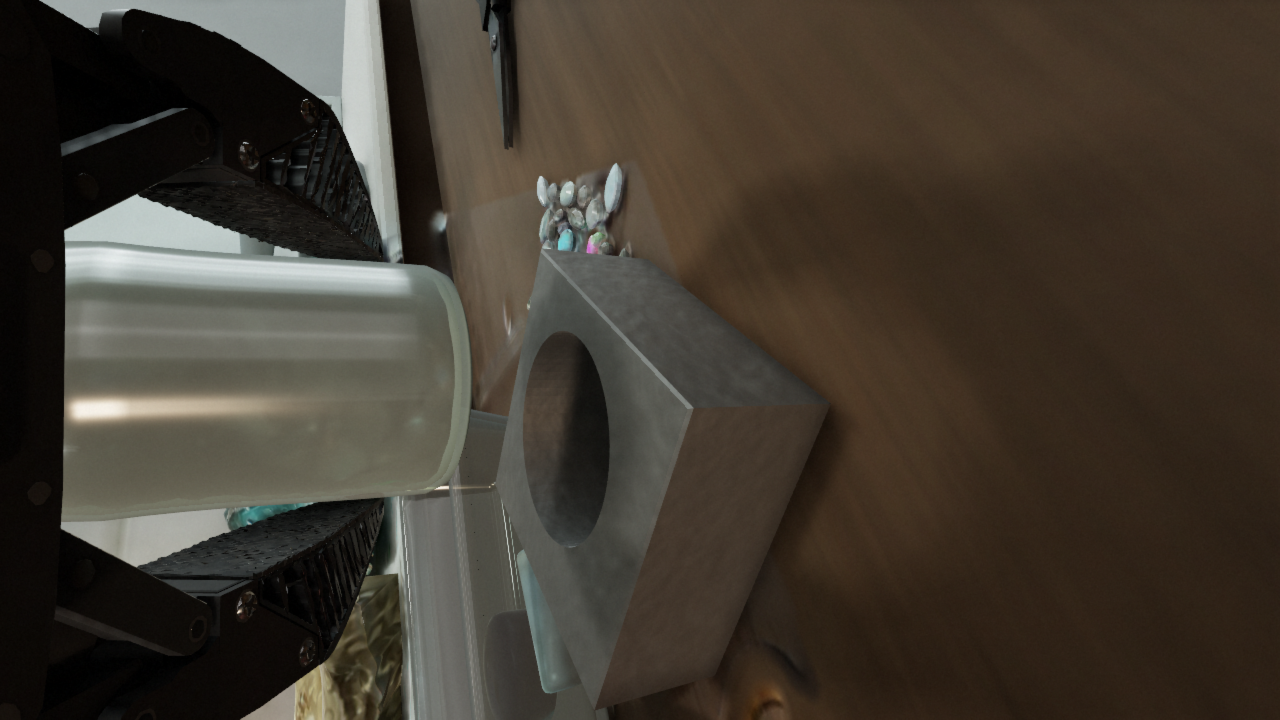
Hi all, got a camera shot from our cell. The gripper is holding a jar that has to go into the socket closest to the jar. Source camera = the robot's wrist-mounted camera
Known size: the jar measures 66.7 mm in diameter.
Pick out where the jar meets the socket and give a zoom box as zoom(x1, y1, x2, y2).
zoom(0, 0, 720, 720)
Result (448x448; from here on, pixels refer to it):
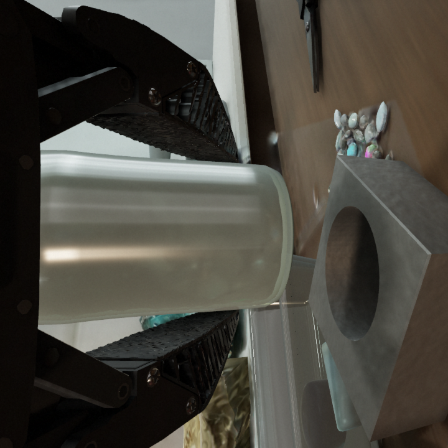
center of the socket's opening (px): (348, 272)
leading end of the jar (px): (276, 235)
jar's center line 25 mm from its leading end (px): (221, 236)
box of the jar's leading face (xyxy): [261, 173, 296, 298]
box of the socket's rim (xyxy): [325, 205, 379, 340]
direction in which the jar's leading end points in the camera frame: [0.85, 0.01, 0.53]
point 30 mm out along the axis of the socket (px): (289, 275)
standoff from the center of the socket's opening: 34.0 mm
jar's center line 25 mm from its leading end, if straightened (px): (220, 236)
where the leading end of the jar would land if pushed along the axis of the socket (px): (342, 235)

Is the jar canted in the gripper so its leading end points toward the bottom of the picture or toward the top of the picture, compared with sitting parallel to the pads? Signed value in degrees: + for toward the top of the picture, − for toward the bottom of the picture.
-0.5

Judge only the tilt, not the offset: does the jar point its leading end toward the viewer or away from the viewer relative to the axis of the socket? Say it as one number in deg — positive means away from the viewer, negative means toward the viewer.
1.4

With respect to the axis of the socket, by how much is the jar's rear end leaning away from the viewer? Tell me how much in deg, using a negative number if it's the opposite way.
-1.4

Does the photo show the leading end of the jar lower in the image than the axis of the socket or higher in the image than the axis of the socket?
higher

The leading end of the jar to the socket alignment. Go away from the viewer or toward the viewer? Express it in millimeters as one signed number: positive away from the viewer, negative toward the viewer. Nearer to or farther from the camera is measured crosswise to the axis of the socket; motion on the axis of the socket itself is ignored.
-7.0

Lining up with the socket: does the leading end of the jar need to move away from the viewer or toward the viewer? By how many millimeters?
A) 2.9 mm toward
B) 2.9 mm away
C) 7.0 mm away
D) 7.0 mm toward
D
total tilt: 1.4°
